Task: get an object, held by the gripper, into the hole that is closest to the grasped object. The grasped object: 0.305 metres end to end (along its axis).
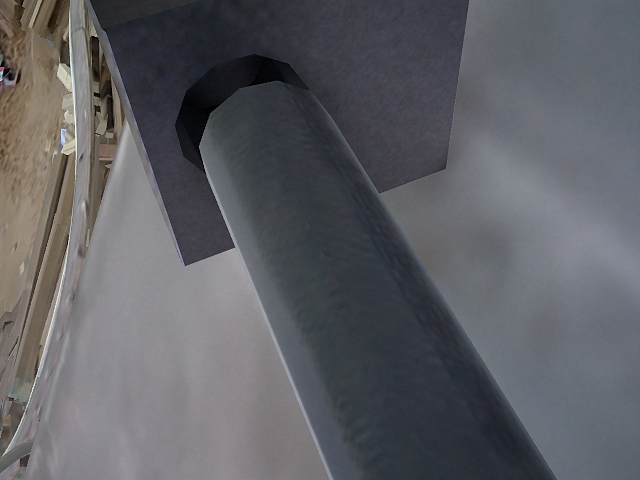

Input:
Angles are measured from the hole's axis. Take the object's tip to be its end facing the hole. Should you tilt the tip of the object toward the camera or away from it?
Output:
toward

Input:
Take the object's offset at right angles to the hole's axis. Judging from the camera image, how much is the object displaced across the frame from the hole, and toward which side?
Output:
2 mm toward the right
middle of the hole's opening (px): [246, 122]
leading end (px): [268, 145]
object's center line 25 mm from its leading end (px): [301, 210]
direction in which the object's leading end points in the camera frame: [-0.35, -0.68, 0.65]
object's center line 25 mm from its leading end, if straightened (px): [308, 214]
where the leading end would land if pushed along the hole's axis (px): [253, 119]
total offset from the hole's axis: 2 mm
